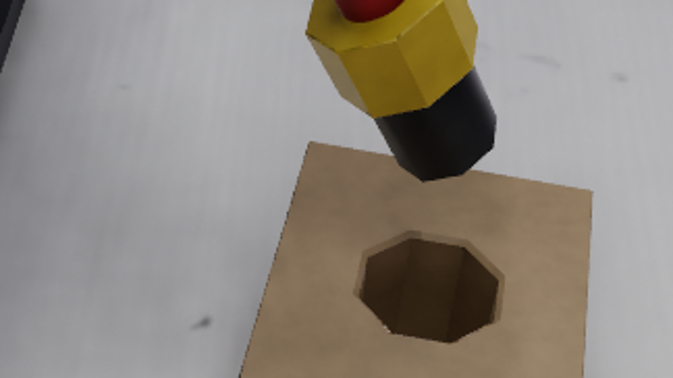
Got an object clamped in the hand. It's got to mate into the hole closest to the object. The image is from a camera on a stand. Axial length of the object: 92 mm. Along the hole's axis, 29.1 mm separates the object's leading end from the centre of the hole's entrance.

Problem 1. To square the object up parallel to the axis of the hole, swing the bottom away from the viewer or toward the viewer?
Toward
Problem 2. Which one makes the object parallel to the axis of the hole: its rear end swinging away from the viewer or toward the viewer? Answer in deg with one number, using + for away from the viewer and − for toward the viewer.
8
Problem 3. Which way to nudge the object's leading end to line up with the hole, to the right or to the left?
Right
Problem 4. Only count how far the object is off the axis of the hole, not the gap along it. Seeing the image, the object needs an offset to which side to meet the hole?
The right
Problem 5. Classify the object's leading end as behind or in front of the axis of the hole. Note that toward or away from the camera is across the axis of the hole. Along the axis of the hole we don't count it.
Behind
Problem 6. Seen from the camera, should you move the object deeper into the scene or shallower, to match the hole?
Shallower
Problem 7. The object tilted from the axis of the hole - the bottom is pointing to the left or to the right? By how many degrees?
Right, 27°
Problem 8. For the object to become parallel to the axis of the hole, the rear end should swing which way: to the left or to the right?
Right
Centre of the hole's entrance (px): [430, 284]
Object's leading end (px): [448, 142]
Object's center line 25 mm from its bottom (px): [389, 22]
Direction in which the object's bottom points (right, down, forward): [0.37, 0.54, 0.75]
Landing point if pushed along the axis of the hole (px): [426, 270]
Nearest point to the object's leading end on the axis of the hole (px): [453, 157]
